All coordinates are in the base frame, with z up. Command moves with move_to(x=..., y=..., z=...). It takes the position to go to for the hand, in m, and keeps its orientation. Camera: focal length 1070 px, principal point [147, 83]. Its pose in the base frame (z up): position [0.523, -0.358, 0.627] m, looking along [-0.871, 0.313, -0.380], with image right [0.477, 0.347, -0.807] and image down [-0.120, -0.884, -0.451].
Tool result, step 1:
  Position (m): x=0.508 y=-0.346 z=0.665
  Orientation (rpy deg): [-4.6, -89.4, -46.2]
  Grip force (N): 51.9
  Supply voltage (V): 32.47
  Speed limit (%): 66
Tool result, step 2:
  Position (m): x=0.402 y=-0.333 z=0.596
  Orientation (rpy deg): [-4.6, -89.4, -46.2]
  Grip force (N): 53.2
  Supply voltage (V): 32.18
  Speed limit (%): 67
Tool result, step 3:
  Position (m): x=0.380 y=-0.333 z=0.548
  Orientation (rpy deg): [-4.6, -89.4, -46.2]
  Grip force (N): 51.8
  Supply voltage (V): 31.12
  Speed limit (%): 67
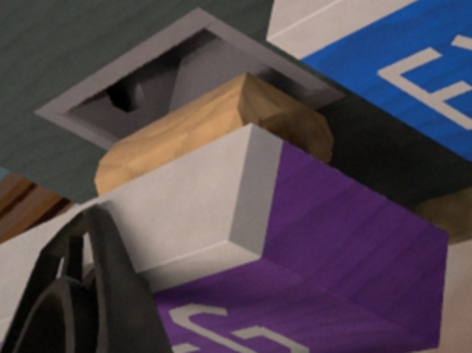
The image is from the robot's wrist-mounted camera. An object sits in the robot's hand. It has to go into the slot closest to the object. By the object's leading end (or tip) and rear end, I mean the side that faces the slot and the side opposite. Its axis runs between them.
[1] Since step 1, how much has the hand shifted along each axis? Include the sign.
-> x=-0.128 y=0.013 z=-0.117

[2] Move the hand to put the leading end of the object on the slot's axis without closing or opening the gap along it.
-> move_to(x=0.378, y=-0.333, z=0.555)
